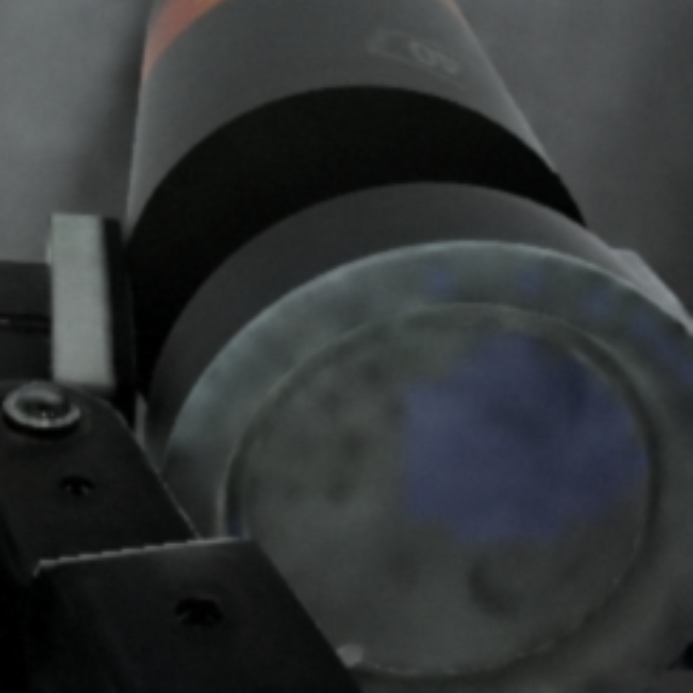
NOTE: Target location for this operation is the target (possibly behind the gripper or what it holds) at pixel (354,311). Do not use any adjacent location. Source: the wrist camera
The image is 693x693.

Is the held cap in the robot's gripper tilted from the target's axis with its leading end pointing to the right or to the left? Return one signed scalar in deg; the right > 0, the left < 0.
-6

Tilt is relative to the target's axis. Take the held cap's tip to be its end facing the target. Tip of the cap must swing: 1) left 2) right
2

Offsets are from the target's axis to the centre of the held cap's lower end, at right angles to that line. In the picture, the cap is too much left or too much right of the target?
Too much right

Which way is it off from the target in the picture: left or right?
Right

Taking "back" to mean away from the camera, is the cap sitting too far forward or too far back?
too far back

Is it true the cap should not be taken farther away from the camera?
Yes
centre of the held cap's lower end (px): (410, 432)
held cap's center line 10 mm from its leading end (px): (441, 499)
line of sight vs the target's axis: 25°
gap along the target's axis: 0.0175 m
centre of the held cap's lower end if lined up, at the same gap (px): (373, 407)
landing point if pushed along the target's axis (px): (387, 333)
